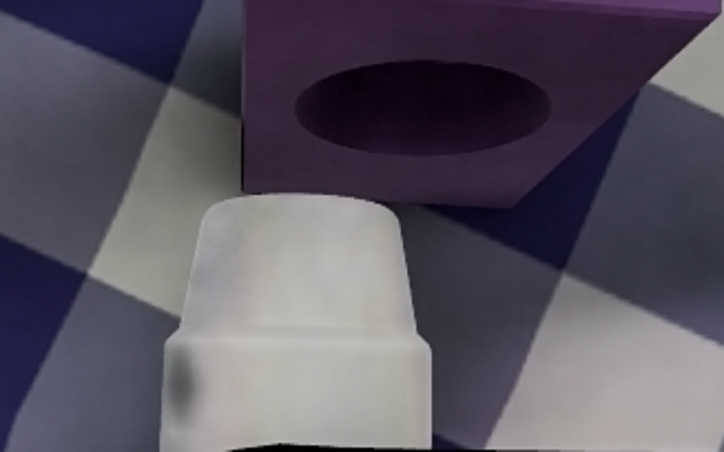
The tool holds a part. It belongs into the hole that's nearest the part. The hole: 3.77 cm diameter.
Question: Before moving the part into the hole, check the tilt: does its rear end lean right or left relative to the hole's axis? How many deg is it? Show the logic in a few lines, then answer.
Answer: Leading end at [301, 207]
30 mm back along its center line: [296, 410]
If it were straight, that would be at [291, 410]
The difference has a component of 3.3 px right
At about 6.7 px/mm, that's 3.3 / 6.7 = 0.5 mm
Its rear end leans asin(0.5 / 30) = 1° that way, so its leading end points left
So: Right, 1°
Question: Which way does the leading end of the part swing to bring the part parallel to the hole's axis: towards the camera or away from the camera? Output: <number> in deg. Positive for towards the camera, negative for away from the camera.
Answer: -5
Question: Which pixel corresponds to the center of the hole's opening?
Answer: [420, 114]
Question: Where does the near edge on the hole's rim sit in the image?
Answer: [432, 60]
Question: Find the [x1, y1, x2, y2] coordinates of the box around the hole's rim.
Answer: [294, 60, 551, 155]
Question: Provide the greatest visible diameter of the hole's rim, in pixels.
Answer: 258 px
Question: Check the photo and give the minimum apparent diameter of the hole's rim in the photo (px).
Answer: 95 px
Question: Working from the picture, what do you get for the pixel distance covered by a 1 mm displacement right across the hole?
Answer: 6.8
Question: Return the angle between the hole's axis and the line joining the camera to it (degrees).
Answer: 70°
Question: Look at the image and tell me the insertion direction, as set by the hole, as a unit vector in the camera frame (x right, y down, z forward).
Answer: [0.05, -1.00, 0.01]
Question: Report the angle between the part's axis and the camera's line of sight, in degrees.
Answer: 80°
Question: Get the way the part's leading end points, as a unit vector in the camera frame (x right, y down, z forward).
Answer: [0.02, -1.00, -0.09]
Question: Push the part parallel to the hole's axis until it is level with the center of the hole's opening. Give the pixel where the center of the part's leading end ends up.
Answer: [305, 107]
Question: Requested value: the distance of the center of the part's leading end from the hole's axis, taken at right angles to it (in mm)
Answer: 17.2 mm
